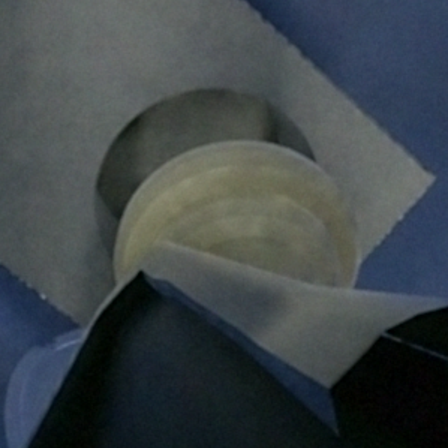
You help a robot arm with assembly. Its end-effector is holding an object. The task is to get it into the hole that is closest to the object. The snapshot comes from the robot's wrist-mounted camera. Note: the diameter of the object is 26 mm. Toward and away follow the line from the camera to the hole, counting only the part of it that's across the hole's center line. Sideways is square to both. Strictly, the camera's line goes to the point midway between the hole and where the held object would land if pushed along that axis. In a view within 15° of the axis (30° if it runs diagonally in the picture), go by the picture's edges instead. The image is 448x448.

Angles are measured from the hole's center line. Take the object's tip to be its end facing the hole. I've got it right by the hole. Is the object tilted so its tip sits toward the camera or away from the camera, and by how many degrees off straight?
Tip toward the camera, 5°

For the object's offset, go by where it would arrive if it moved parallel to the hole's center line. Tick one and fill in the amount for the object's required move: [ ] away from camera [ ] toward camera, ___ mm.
Away from camera, 2 mm

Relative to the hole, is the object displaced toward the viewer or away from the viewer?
Toward the viewer

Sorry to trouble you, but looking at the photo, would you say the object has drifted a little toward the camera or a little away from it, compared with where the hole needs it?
toward

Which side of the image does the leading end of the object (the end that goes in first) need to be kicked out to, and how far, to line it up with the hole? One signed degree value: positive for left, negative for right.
8°
